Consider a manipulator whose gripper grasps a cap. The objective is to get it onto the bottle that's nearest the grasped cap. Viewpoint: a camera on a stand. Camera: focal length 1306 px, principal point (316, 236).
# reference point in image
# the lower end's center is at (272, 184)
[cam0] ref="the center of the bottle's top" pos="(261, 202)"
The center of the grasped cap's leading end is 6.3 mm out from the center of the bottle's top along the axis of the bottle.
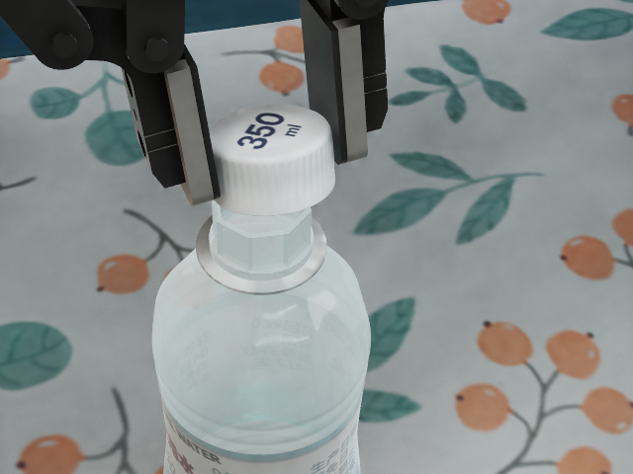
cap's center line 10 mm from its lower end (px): (268, 147)
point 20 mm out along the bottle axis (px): (260, 139)
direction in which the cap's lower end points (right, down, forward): [0.07, 0.85, 0.52]
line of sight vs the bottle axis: 46°
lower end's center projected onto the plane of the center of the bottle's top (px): (272, 203)
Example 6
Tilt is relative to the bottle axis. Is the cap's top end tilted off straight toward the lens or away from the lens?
Away from the lens, 14 degrees.
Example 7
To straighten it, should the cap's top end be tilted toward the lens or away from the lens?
Toward the lens, 14 degrees.
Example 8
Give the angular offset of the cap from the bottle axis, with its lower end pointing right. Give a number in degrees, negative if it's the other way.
+5
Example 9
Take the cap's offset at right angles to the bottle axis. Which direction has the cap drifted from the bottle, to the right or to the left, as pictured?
It has drifted to the right.
